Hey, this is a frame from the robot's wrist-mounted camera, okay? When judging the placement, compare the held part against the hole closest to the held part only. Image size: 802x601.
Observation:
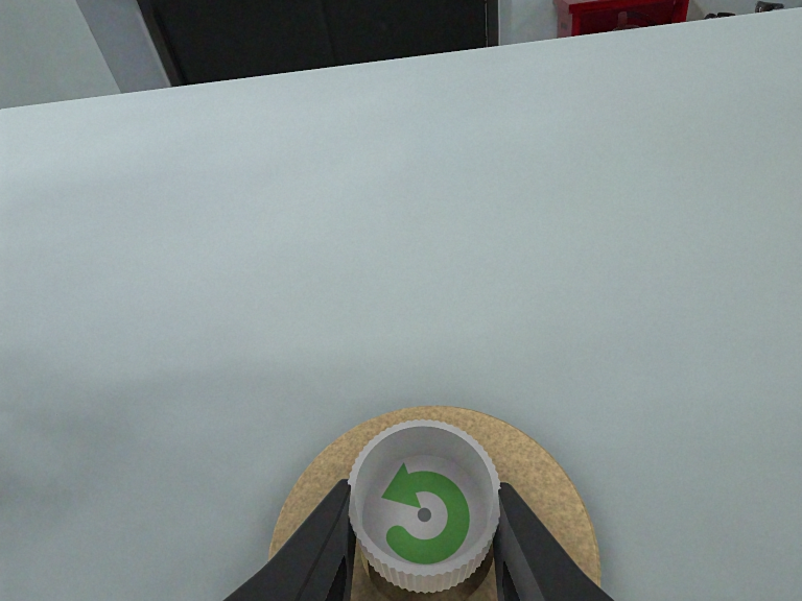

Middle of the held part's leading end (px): (424, 517)
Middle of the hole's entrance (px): (426, 535)
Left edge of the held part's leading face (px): (357, 532)
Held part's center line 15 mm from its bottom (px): (423, 493)
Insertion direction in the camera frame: [0.13, 0.76, 0.63]
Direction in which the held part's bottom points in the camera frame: [0.04, 0.67, 0.74]
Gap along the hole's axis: 8.4 mm
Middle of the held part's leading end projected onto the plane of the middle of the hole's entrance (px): (427, 534)
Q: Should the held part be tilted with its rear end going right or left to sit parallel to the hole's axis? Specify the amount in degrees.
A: Left, 3 degrees
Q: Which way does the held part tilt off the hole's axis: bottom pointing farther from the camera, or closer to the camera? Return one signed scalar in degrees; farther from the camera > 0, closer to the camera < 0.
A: 9
